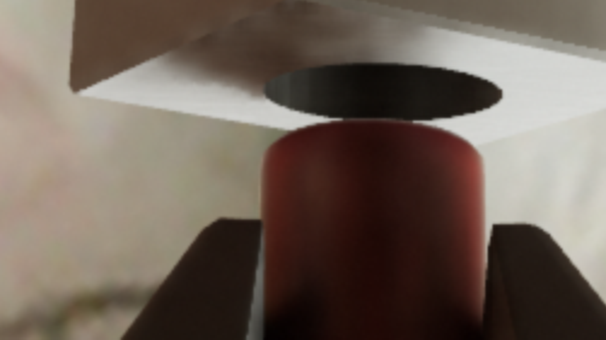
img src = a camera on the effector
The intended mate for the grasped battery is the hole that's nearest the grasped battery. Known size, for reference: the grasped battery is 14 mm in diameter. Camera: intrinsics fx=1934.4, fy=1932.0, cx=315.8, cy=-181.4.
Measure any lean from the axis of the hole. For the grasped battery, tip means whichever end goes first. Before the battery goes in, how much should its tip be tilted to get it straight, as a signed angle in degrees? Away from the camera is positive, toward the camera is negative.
-6°
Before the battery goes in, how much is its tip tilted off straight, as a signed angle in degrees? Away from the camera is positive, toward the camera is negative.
+6°
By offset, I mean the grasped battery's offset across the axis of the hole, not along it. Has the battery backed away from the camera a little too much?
No
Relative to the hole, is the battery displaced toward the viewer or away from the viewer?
Toward the viewer
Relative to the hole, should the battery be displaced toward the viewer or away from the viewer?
Away from the viewer
